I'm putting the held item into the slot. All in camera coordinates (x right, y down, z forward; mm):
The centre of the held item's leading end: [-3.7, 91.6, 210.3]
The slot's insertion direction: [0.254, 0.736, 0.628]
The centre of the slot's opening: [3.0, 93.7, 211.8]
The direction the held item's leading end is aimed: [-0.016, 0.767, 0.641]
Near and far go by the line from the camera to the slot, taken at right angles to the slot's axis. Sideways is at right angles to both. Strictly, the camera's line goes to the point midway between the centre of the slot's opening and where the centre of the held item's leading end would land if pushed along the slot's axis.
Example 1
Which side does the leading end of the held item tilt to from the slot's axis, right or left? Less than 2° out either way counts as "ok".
Left
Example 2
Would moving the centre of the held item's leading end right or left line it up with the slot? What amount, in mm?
Right, 5.1 mm
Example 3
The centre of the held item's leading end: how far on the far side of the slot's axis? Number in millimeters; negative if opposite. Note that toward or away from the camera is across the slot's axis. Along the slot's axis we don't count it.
2.9
